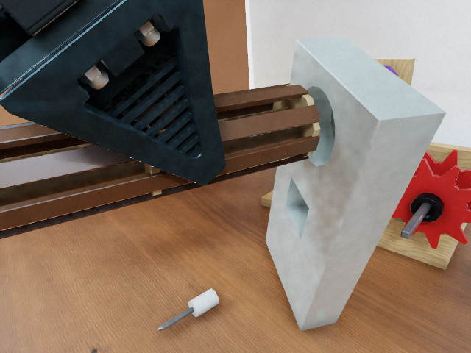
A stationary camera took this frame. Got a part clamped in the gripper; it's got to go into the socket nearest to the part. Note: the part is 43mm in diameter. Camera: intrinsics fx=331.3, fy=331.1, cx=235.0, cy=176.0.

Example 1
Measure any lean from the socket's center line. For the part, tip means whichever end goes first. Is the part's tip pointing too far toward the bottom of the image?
No
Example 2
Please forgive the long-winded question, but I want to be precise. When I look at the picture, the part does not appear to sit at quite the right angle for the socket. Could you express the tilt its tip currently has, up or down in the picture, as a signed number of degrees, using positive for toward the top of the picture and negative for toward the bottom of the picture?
+4°
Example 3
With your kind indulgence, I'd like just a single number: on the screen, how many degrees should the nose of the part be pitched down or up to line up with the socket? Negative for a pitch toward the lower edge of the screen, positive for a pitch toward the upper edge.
-4°
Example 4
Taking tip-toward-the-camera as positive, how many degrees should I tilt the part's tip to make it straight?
12 degrees
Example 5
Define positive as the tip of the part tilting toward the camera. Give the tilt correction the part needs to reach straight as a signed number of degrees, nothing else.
12
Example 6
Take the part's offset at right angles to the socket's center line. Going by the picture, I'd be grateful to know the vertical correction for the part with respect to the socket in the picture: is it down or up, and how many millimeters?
Down, 3.6 mm
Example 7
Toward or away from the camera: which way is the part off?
Away from the camera
